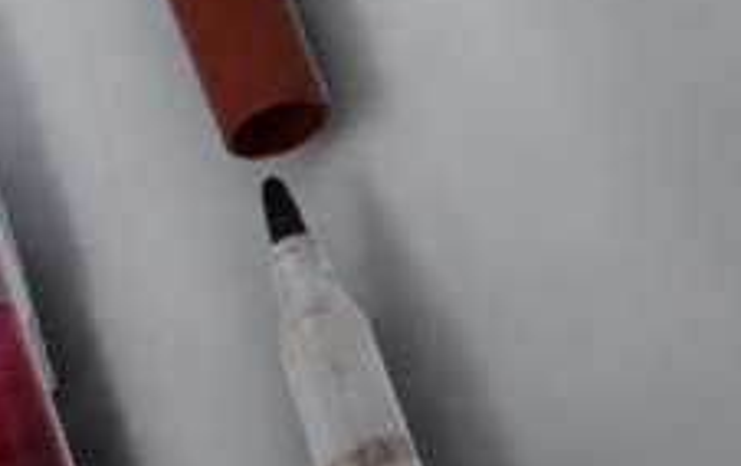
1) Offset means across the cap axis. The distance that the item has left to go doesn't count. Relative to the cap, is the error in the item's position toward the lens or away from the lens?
Toward the lens

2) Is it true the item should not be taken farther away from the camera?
No

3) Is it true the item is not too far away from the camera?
Yes

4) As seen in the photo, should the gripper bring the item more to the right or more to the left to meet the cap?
It should bring it more to the right.

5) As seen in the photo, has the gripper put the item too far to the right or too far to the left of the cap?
It has put it too far to the left.

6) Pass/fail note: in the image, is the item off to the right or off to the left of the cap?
Off to the left

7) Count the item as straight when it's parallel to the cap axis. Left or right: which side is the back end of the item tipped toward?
Left
